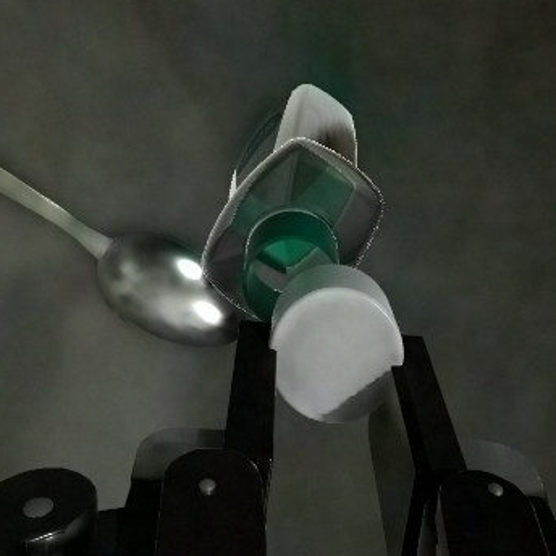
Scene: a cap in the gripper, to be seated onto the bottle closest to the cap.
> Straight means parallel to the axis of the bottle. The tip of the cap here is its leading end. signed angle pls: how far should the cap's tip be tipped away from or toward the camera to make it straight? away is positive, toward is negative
-10°
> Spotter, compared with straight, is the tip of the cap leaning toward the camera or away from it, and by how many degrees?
Away from the camera, 10°
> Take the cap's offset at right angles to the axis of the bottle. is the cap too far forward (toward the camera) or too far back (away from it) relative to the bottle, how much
too far back, 5.3 mm
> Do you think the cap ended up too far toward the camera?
No
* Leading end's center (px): (332, 324)
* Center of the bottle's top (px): (292, 282)
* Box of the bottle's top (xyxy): [242, 235, 341, 329]
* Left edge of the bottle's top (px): (241, 285)
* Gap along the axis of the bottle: 8.4 mm
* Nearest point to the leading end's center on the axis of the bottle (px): (291, 300)
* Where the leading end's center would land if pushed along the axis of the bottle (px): (330, 305)
